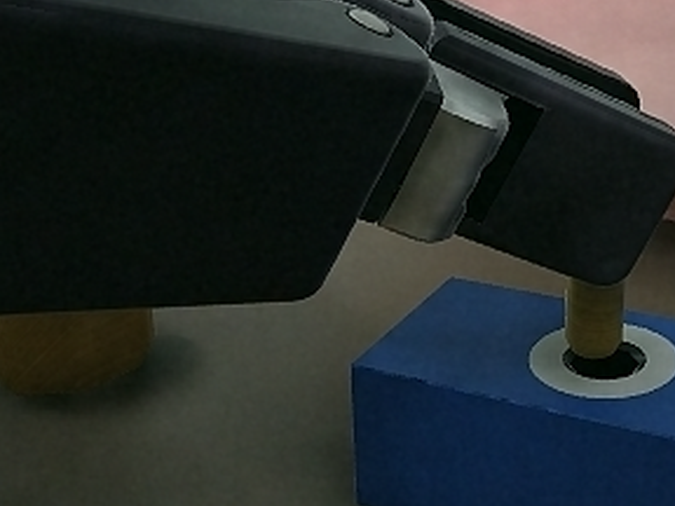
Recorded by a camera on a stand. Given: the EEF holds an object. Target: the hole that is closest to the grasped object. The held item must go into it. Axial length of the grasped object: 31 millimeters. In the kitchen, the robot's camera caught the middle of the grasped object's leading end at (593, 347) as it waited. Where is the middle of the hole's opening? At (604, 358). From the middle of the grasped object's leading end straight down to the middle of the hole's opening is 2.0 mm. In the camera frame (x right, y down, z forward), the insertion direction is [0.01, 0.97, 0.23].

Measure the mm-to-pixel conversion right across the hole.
7.2

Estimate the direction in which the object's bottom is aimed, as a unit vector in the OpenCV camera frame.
[-0.03, 0.96, 0.29]

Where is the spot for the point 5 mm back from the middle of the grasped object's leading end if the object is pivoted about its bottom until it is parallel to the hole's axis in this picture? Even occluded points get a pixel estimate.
(592, 314)

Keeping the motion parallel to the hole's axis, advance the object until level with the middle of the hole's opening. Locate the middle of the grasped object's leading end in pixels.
(593, 361)

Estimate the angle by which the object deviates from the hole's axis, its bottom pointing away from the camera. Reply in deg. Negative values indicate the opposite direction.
4

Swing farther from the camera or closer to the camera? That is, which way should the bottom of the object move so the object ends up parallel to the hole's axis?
closer

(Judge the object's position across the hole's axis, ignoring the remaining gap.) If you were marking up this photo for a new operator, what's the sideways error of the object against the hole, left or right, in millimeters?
Left, 1.6 mm

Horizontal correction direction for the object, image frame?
right

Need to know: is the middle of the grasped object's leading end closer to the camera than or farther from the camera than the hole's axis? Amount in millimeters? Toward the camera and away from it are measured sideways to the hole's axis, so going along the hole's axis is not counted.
0.8 mm closer
